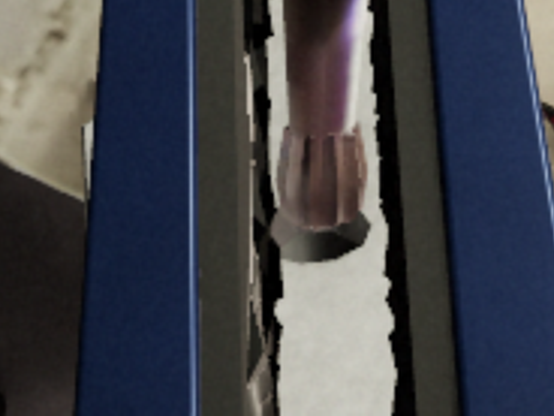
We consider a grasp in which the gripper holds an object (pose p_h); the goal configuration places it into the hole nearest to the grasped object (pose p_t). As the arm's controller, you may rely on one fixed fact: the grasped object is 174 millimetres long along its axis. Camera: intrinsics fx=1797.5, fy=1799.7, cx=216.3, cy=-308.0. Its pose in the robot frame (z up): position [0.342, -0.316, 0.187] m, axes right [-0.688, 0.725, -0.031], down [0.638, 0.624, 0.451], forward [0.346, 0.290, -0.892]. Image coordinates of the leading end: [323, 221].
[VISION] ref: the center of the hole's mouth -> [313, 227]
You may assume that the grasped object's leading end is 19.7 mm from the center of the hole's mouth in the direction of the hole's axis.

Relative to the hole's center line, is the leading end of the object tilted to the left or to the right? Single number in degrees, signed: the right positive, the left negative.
-2
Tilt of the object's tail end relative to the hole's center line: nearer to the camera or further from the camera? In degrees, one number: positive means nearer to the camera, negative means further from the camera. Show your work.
If it were straight, the object would be seen about 18° from end-on
It's seen about 28° from end-on
Its tail end leans 28 - 18 = 10° further from the camera, so its leading end points nearer to the camera
Answer: -10
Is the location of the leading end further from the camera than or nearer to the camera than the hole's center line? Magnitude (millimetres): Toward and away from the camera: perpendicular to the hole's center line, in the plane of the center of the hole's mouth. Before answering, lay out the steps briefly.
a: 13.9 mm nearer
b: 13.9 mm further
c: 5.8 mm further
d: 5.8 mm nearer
Leading end at [323, 221], hole at [313, 227]
Gap along the axis ≈ 19.7 mm
Pushed straight in, it lands at [330, 283]
Its miss has a component of 57.6 px nearer to the camera
Scale that way ≈ 9.85 px/mm
Offset = 57.6 / 9.85 = 5.8 mm
Answer: d
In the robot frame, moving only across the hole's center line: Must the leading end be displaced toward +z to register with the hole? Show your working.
Move to the right ≈ -1.0 mm, along [-0.77, 0.64, -0.07]
Move further from the camera ≈ 5.8 mm, along [-0.26, -0.41, -0.87]
z: -1.0 × -0.07 + 5.8 × -0.87 = -5.0 mm
Answer: No
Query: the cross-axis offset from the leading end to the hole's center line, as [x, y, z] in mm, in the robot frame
[-0.8, -3.1, -5.0]
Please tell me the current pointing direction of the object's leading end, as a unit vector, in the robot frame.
[0.64, 0.70, -0.32]
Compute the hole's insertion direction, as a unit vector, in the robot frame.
[0.58, 0.65, -0.49]
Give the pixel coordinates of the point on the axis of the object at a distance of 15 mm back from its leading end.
[317, 135]
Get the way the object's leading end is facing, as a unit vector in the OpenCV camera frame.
[0.07, 0.70, 0.71]
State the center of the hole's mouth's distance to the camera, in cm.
19.3 cm
